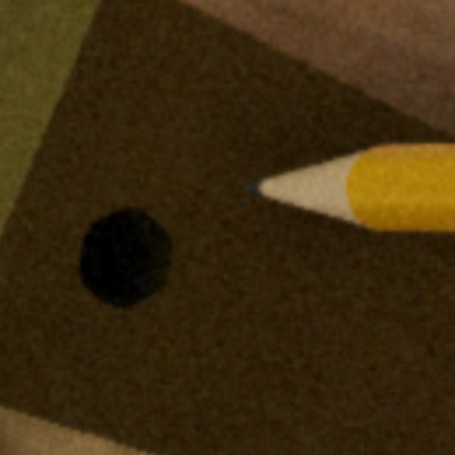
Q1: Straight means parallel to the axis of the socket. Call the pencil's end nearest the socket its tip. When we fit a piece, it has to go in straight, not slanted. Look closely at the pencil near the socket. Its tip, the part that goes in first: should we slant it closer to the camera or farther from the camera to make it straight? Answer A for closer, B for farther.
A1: B
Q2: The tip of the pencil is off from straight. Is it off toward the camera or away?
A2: toward
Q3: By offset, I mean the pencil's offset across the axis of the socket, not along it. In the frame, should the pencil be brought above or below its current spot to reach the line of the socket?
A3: Below
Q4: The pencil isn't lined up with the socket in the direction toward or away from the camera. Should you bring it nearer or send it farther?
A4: Nearer
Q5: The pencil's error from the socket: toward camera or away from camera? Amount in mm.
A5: Away from camera, 5.3 mm.
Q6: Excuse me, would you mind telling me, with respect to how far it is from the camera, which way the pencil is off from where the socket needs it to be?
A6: Too far from the camera
